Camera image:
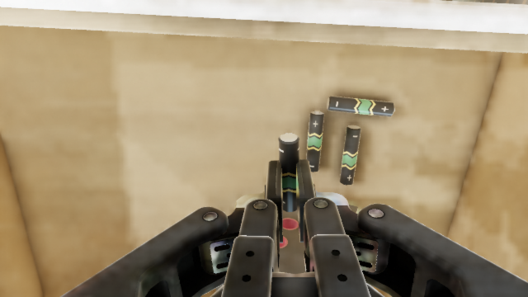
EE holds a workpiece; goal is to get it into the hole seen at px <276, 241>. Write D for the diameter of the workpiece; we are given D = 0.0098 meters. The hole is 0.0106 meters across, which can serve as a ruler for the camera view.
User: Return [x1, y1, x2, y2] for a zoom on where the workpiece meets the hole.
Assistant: [190, 120, 360, 290]
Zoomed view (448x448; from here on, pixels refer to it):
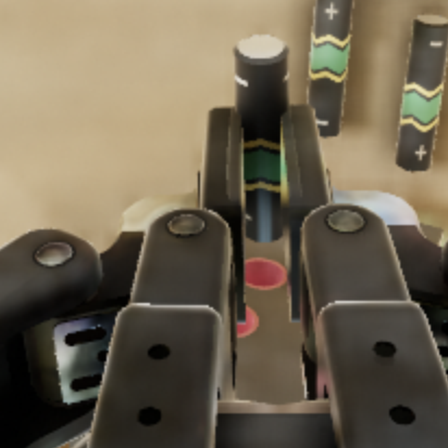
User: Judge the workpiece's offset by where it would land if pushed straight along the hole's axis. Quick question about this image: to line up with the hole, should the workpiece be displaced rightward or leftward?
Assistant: It should be displaced leftward.
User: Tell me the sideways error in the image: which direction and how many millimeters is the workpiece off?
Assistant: Right, 5.7 mm
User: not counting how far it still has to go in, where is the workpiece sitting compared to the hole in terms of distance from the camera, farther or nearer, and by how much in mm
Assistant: nearer, 5.5 mm
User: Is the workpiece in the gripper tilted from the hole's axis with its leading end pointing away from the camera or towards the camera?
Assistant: Away
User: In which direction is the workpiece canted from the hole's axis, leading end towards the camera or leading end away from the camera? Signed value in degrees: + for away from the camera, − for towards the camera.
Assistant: 11
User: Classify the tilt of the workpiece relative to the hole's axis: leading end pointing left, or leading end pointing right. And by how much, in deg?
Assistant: Right, 4 degrees
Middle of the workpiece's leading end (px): (264, 232)
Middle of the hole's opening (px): (229, 319)
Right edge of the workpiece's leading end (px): (285, 233)
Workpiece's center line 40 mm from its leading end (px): (261, 63)
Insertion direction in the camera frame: [-0.04, 0.92, 0.38]
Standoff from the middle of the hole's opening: 2.60 cm
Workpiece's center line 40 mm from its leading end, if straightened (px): (279, 45)
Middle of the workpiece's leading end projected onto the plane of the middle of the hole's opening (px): (255, 338)
